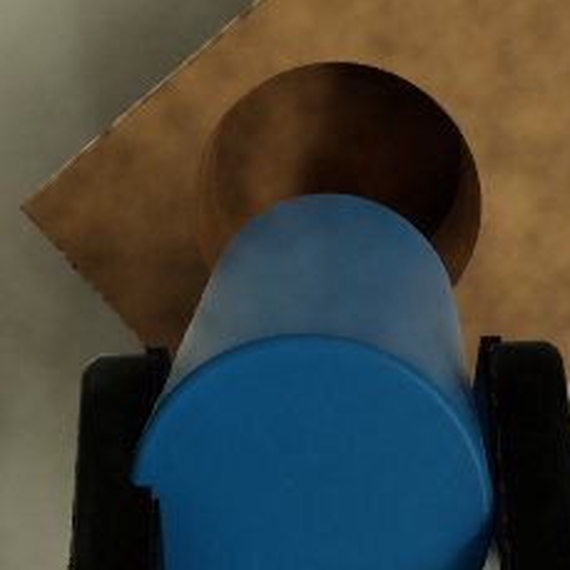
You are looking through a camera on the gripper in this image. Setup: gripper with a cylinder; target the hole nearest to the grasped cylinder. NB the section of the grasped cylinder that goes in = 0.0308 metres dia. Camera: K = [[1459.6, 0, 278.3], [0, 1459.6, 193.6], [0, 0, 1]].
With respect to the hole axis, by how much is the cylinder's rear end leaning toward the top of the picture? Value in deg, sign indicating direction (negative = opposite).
1
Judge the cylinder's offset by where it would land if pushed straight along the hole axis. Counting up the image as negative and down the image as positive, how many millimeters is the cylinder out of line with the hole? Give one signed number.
+11.6 mm
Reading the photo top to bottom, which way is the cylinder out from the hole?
Toward the bottom
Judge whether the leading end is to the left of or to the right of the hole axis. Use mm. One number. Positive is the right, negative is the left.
-0.5
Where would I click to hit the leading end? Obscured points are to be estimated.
(330, 314)
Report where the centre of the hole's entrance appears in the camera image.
(336, 206)
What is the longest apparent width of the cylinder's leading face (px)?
249
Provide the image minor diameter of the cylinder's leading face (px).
238
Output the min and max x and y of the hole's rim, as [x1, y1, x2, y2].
[192, 62, 481, 345]
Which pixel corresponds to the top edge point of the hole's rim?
(337, 61)
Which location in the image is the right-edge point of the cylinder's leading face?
(456, 315)
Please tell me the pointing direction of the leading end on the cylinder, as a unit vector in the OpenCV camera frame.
[0.05, -0.18, 0.98]
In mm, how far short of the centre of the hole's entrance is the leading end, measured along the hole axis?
Can't tell exactly from nearly end-on: roughly 1 to 21 mm. A look from the side would settle it.
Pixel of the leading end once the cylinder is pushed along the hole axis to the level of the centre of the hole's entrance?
(331, 295)
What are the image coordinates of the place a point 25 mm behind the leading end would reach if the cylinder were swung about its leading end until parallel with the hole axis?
(326, 378)
